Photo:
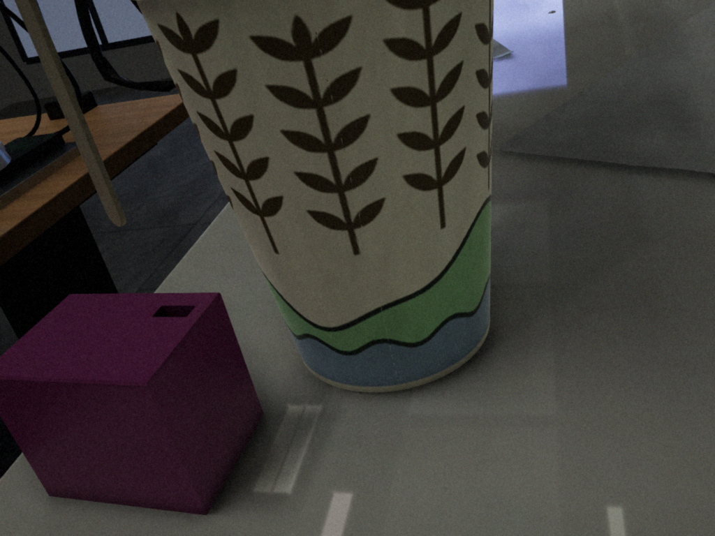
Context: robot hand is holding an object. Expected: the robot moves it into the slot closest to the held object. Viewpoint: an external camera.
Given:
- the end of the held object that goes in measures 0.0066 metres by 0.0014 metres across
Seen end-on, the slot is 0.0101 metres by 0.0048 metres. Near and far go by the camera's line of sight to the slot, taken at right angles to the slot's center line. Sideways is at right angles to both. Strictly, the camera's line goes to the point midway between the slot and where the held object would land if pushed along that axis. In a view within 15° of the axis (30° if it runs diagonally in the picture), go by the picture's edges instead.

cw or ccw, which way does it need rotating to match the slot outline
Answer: ccw
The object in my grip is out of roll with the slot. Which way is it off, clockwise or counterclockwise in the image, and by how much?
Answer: Clockwise, by 26°.
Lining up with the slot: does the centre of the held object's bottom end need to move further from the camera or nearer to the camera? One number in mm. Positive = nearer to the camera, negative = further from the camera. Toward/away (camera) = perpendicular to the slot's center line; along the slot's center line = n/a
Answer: -0.1
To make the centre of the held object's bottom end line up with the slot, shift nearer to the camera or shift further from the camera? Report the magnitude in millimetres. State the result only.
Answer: Further, 0.1 mm
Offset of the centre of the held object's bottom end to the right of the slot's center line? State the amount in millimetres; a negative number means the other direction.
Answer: -3.7
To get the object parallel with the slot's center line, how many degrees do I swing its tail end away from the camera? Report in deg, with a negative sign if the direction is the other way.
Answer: 0
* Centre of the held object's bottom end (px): [120, 225]
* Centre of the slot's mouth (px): [173, 311]
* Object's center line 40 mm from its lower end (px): [44, 47]
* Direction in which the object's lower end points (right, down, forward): [0.20, 0.85, 0.49]
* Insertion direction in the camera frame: [0.20, 0.85, 0.49]
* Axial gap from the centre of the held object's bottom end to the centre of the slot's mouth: 25.5 mm
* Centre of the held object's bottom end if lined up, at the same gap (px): [136, 219]
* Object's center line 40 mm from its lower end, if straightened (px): [45, 46]
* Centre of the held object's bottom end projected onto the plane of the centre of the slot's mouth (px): [159, 317]
